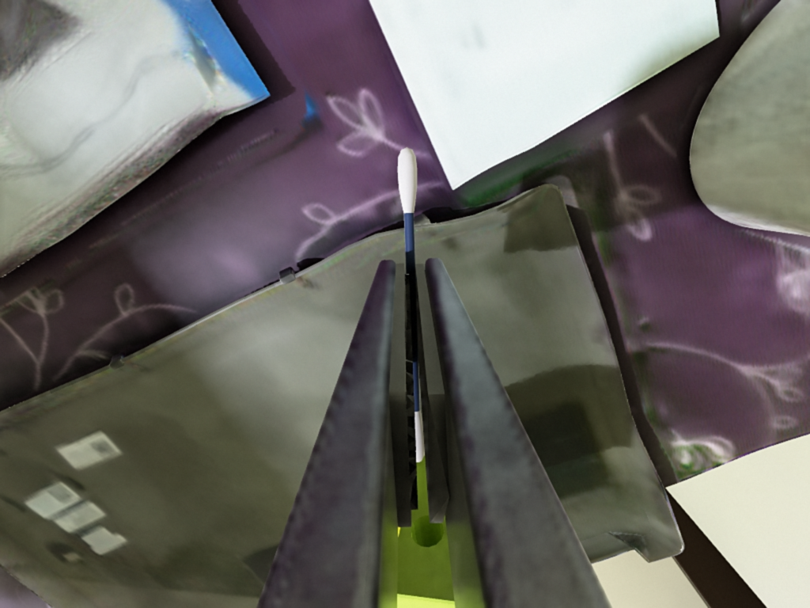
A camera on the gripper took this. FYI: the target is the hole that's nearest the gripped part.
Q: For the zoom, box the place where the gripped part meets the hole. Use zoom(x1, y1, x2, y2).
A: zoom(220, 280, 520, 580)
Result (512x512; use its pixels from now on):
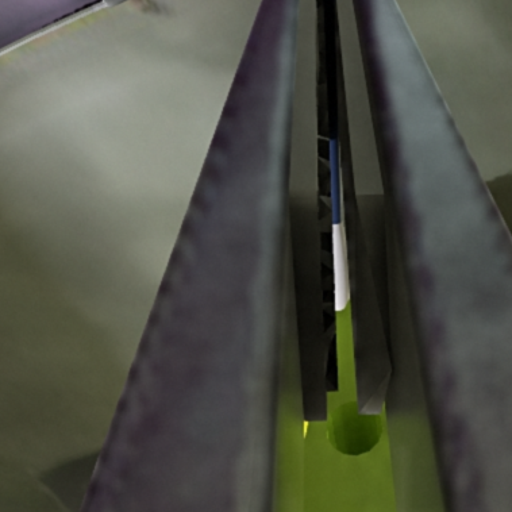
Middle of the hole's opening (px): (354, 427)
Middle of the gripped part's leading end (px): (337, 309)
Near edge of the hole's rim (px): (358, 455)
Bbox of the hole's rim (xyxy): [326, 401, 382, 455]
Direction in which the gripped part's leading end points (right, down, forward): [0.04, 0.99, 0.16]
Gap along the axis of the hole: 28.7 mm
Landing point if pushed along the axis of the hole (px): (355, 438)
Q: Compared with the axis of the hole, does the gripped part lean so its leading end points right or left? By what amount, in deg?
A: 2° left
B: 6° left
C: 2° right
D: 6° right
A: B
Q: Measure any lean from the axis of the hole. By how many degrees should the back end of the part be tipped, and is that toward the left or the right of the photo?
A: 6°, toward the left.
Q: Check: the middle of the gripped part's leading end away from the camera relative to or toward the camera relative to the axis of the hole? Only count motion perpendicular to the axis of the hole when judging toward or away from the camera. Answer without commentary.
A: Toward
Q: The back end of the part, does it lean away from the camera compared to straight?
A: Yes
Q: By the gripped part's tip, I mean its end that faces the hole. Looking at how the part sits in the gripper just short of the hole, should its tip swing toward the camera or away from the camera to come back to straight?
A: Its tip should swing 10° away from the camera.
